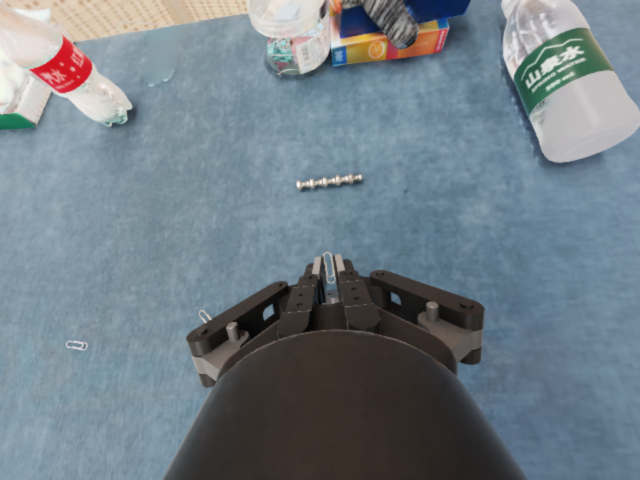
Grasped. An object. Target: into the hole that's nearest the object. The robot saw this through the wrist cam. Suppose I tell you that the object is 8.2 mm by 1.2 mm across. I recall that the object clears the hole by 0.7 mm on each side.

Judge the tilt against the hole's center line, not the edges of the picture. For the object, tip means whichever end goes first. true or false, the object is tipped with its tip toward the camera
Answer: false
